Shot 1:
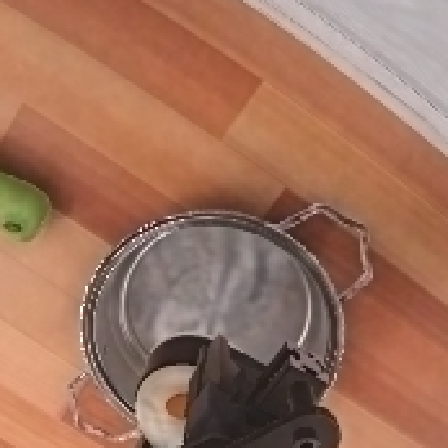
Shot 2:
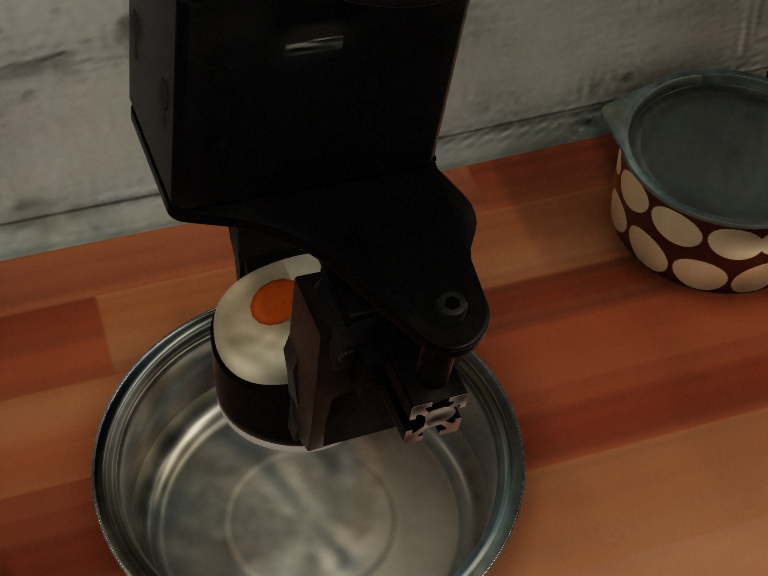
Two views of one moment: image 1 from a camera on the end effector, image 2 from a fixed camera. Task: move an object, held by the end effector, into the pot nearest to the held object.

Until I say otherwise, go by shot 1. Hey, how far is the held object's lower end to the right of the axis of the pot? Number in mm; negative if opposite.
-0.7
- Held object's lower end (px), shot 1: [202, 377]
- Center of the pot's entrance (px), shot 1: [210, 341]
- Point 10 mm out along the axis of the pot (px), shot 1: [208, 354]
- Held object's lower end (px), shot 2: [306, 386]
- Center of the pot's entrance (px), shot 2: [309, 452]
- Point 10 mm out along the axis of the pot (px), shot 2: [309, 427]
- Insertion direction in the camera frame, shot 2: [-0.03, 0.65, 0.76]
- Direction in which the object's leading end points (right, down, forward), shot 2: [-0.04, 0.64, 0.77]
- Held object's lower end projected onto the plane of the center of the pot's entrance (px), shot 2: [308, 454]
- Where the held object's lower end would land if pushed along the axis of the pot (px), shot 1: [208, 341]
